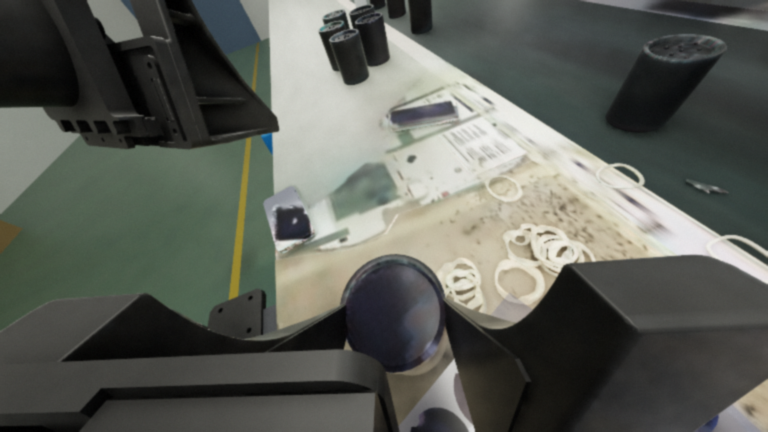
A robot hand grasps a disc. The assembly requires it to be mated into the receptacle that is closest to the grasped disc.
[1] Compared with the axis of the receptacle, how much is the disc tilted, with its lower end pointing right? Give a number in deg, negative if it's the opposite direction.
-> 0
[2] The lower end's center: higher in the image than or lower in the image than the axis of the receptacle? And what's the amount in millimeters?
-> Lower, 10 mm
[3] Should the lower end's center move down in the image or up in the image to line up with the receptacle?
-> Up
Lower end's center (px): x=395, y=315
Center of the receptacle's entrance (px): x=390, y=302
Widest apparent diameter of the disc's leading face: 104 px
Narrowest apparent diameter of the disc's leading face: 95 px
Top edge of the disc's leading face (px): x=394, y=269
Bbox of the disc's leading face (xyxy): [349, 269, 445, 373]
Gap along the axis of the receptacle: 9 mm
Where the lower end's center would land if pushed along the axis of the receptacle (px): x=398, y=318
